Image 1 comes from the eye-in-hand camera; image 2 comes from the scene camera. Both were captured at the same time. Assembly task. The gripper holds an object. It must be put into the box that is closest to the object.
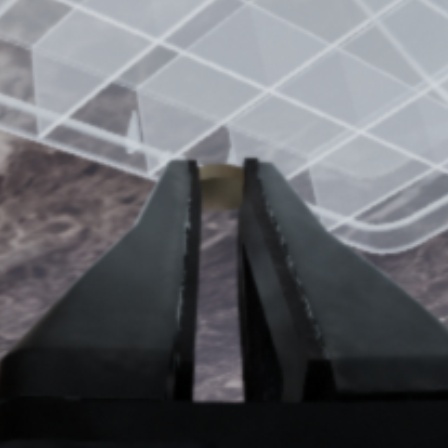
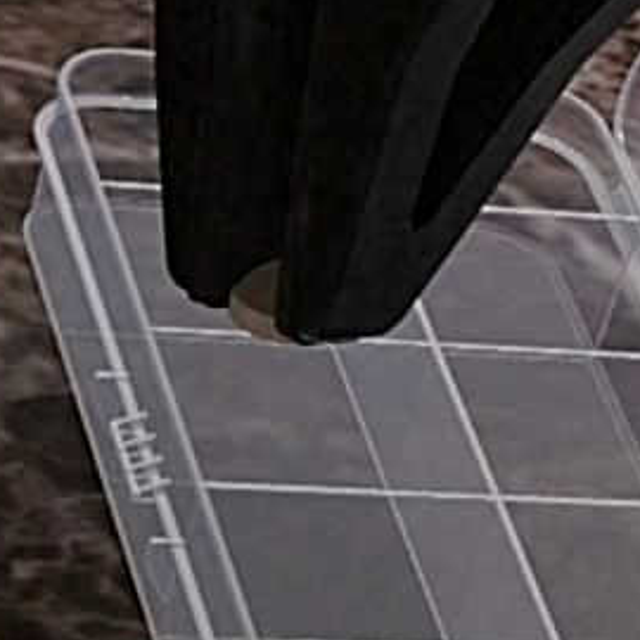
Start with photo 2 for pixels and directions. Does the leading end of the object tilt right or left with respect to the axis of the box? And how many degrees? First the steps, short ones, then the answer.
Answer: Leading end at [285, 327]
10 mm back along its center line: [296, 240]
If it were straight, that would be at [309, 246]
The difference has a component of 14.0 px left
At about 10.14 px/mm, that's 14.0 / 10.14 = 1.4 mm
Its back end leans asin(1.4 / 10) = 8° that way, so its leading end points right
Answer: Right, 8°
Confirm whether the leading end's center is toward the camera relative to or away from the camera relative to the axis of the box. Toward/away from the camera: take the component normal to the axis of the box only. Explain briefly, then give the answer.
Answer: Photo 2: leading end at [285, 327], box at [320, 412]
Photo 1: leading end at [219, 173], box at [255, 153]
Let g be the gap along the axis, d the offset away from photo 2's camera, and s the offset to the right in photo 2
s ≈ -5.7 mm
In photo 2 it looks 7.1 mm out along the axis: 0.82 g + 0.57 d = 7.1
In photo 1 it looks 2.1 mm out along the axis: 0.86 g - 0.49 d - 0.13 s = 2.1
Solving: g = 4.8 mm, d = 5.6 mm
Answer: Away
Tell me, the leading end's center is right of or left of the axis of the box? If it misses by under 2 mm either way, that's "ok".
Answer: Left
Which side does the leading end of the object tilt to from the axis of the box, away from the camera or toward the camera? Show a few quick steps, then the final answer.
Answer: If it were straight, the object would be seen about 56° from end-on
It's seen about 60° from end-on
Its back end leans 60 - 56 = 4° away from the camera, so its leading end points toward the camera
Answer: Toward
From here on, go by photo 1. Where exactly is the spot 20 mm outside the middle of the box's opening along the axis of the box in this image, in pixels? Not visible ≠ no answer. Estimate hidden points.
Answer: [275, 250]
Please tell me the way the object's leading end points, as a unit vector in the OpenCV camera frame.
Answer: [-0.01, -0.88, 0.48]
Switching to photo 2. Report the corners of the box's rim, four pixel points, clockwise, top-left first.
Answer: [150, 330], [432, 346], [493, 495], [202, 482]
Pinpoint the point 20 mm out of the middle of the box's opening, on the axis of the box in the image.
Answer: [369, 250]
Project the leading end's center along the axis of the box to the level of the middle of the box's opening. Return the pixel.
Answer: [274, 365]
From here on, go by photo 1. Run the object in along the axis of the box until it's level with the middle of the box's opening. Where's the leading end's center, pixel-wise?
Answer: [214, 150]
